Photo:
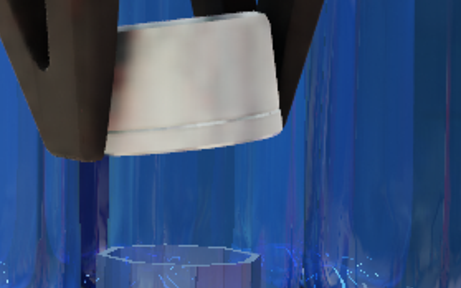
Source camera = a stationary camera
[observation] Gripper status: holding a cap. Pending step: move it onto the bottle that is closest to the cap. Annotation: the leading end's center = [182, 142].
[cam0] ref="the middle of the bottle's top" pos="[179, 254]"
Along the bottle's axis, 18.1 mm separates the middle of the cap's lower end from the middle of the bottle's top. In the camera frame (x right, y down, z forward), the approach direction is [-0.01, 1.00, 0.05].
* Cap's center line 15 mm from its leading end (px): [172, 49]
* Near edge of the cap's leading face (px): [182, 151]
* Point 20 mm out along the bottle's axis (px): [181, 130]
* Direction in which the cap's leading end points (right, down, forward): [0.11, 0.99, 0.07]
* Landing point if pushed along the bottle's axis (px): [180, 254]
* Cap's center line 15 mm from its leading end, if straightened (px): [184, 48]
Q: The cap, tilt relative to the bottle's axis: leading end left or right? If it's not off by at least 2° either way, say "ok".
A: Right
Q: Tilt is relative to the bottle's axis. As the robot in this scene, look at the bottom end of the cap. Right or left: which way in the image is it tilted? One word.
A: right
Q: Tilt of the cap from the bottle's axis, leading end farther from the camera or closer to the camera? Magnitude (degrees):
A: Farther, 1.9°
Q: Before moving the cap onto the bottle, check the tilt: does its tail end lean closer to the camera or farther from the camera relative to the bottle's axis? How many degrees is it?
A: Closer, 1.9°
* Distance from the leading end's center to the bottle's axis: 0.3 mm
